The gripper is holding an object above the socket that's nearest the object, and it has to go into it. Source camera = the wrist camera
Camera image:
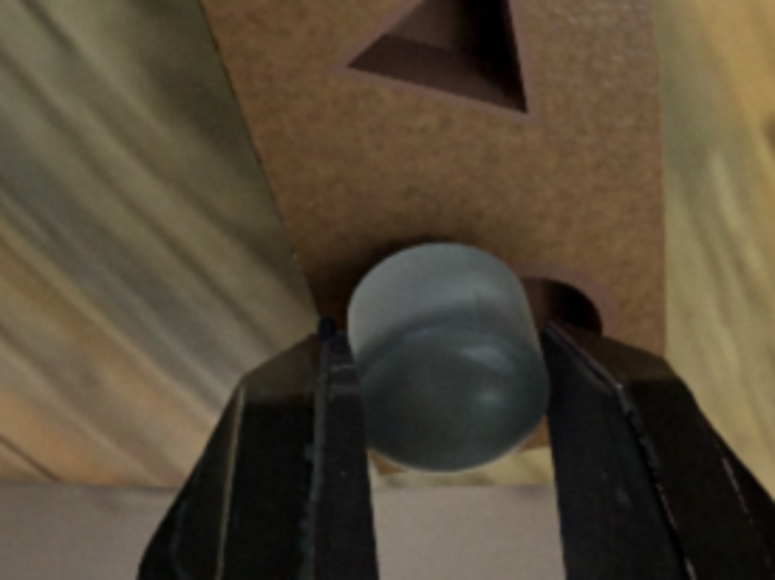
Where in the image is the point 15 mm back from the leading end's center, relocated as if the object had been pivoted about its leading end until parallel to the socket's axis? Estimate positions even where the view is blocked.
(448, 412)

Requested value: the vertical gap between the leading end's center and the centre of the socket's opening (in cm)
0.38 cm

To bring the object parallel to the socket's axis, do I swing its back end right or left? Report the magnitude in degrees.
Left, 1.4°

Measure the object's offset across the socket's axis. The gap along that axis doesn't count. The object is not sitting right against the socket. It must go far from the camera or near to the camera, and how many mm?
Far from the camera, by 10.9 mm.

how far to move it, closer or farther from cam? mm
farther, 10.9 mm

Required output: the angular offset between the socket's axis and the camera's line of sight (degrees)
46.6°

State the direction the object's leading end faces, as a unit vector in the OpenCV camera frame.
[0.02, -0.53, 0.85]

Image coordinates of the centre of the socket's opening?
(516, 344)

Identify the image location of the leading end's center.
(438, 317)

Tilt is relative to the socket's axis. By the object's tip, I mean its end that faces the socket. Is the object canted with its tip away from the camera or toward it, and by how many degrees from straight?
Tip away from the camera, 6.9°

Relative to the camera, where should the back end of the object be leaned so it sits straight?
Away from the camera

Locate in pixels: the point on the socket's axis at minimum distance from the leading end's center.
(520, 365)

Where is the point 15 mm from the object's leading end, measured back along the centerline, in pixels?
(449, 400)

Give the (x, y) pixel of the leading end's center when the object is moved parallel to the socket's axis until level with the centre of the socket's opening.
(435, 296)

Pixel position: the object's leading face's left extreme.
(349, 332)

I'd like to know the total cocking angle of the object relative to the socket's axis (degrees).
7.0°
